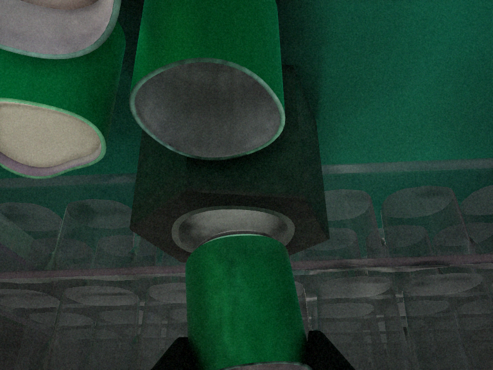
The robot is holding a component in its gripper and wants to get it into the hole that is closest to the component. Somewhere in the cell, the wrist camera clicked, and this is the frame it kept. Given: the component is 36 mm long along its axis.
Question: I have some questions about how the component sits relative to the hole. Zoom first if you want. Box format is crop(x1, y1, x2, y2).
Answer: crop(120, 150, 340, 370)
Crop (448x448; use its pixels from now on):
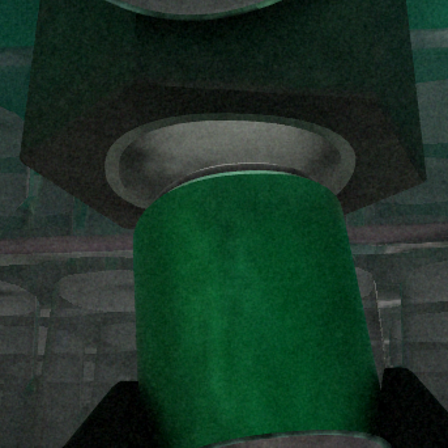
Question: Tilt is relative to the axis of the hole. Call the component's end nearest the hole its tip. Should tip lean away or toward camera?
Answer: toward
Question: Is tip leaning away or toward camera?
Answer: away
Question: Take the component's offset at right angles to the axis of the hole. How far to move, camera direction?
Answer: 4.6 mm toward the camera.
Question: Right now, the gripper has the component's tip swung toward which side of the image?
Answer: Left
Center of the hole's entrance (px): (229, 173)
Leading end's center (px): (234, 209)
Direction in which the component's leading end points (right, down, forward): [-0.12, -0.76, 0.64]
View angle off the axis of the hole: 67.1°
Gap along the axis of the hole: 3.4 mm
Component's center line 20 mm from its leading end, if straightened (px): (234, 358)
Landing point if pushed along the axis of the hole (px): (234, 186)
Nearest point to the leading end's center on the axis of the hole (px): (229, 197)
